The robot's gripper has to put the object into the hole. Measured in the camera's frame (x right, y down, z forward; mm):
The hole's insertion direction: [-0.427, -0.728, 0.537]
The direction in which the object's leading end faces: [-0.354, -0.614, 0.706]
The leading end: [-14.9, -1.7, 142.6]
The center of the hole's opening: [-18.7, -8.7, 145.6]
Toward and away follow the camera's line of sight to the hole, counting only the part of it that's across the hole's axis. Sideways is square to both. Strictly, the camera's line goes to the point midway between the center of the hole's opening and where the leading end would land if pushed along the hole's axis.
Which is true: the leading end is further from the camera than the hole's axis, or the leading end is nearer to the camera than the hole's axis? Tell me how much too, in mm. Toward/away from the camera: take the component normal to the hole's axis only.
1.7 mm further
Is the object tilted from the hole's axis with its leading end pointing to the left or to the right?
right
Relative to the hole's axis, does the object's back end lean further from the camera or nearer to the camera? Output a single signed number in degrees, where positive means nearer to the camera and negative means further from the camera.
12
